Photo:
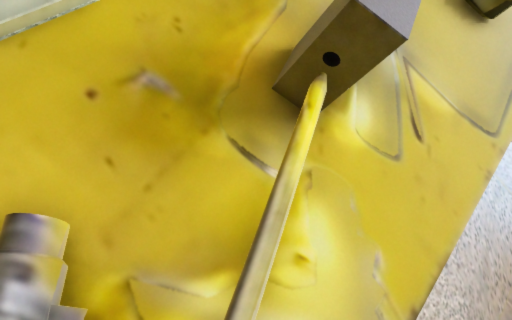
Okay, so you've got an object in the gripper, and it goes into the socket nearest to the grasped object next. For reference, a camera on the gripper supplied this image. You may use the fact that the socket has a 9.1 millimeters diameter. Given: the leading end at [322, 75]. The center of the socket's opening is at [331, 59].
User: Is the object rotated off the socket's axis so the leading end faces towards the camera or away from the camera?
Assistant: away
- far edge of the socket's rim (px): [328, 65]
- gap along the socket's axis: 13.0 mm
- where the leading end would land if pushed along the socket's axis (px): [330, 58]
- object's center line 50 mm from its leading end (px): [298, 145]
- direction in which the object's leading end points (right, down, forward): [0.30, -0.69, 0.66]

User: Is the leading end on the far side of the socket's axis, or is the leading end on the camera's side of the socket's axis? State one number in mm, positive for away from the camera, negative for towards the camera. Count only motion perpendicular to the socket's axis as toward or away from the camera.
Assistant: -0.5
